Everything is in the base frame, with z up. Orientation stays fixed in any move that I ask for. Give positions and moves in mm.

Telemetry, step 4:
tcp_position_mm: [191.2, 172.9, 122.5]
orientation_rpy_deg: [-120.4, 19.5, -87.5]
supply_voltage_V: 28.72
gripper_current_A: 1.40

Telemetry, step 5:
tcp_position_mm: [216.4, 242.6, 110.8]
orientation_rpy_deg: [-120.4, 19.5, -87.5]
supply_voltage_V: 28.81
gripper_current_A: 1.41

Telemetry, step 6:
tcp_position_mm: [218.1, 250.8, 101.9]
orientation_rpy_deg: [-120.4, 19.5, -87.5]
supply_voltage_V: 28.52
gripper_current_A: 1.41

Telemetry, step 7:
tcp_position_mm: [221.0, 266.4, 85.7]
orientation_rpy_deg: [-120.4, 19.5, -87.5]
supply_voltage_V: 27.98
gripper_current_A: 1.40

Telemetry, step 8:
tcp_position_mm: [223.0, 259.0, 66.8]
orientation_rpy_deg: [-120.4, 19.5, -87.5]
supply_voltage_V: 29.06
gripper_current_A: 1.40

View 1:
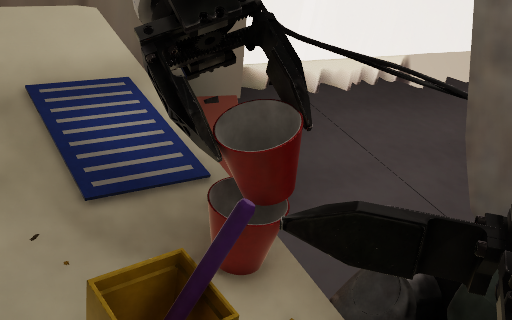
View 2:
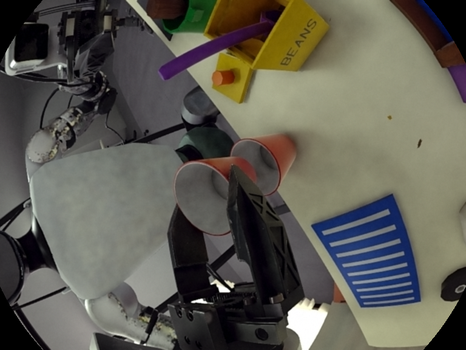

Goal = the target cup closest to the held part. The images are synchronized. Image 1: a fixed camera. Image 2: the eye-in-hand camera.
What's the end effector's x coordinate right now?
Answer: 223.0 mm
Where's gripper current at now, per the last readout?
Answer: 1.40 A
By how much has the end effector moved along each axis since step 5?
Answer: [6.6, 16.4, -44.0]
